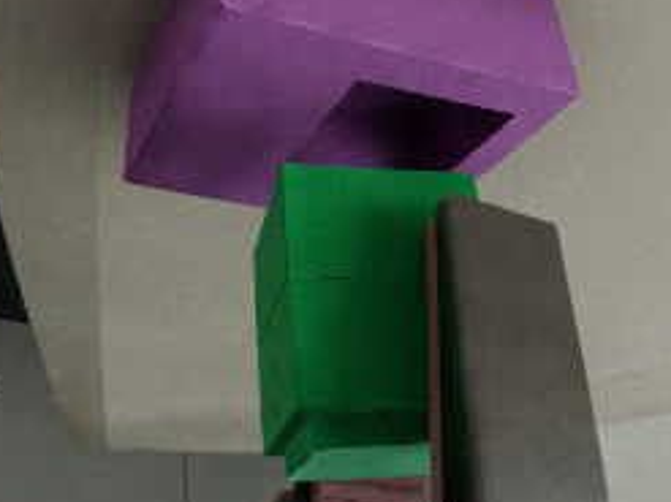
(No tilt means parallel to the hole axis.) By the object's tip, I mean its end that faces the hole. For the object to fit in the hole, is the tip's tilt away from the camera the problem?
Yes
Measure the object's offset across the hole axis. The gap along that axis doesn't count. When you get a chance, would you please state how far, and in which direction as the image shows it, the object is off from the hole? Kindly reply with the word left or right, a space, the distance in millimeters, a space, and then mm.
left 8.3 mm
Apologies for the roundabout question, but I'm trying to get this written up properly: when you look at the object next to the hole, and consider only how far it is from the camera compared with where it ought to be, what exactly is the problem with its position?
It's too close to the camera
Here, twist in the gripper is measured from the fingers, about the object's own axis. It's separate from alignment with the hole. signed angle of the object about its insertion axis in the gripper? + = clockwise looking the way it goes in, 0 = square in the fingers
-13.6°
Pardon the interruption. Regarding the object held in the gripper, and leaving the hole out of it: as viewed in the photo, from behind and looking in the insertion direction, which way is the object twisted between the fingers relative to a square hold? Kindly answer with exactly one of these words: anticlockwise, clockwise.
anticlockwise
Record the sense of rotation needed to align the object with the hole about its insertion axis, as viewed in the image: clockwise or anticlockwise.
clockwise
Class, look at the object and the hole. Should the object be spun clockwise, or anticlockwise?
clockwise
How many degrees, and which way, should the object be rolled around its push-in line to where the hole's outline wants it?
12.8° clockwise.
